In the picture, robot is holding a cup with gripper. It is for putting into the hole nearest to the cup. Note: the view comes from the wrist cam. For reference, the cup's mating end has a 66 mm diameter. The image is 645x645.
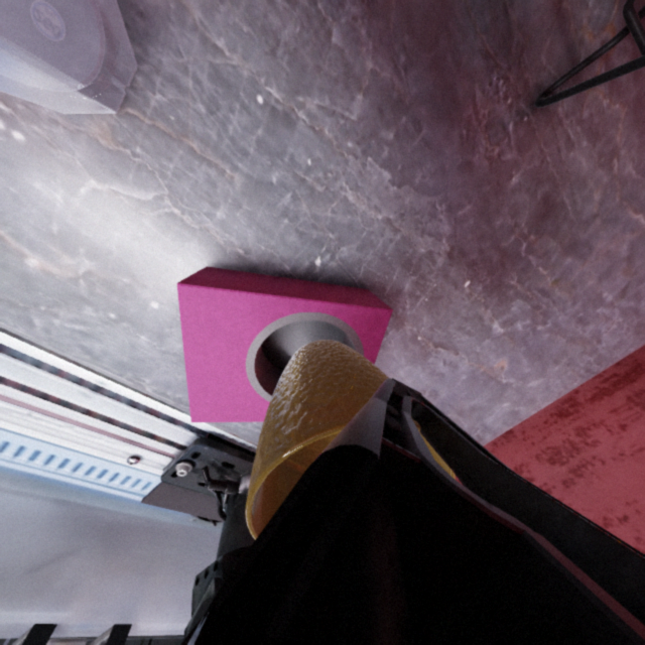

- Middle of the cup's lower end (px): (323, 371)
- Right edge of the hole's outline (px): (356, 355)
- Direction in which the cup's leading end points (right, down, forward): [-0.14, -0.35, 0.93]
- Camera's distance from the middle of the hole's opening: 14.7 cm
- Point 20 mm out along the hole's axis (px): (310, 386)
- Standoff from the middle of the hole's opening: 3.0 mm
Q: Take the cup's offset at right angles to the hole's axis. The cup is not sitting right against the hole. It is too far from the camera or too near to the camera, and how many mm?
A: Too far from the camera, by 4.9 mm.
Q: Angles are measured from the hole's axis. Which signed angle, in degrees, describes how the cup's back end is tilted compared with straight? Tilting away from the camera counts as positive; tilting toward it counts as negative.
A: -5°
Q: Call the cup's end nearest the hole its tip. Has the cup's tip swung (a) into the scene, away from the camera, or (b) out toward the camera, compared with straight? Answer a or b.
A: a
